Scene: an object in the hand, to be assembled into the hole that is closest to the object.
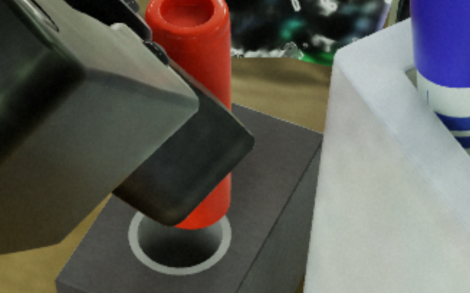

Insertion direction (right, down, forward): [0.00, 0.57, 0.82]
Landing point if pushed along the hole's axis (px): [191, 221]
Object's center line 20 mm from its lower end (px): [189, 123]
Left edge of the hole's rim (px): [136, 234]
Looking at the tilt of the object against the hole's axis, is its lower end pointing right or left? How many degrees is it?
0°
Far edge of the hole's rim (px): [179, 200]
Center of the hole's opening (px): [179, 233]
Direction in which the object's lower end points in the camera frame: [0.01, 0.61, 0.79]
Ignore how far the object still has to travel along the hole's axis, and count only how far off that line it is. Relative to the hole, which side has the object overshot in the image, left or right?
Right
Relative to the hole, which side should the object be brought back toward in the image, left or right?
Left
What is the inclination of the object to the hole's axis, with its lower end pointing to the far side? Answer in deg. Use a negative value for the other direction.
-3
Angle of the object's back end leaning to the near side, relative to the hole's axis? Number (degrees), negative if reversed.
-3
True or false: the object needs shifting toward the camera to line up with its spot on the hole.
True
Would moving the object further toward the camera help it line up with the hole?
Yes
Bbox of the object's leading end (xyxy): [153, 173, 230, 230]
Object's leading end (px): [191, 201]
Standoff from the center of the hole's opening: 6.1 mm
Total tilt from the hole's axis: 3°
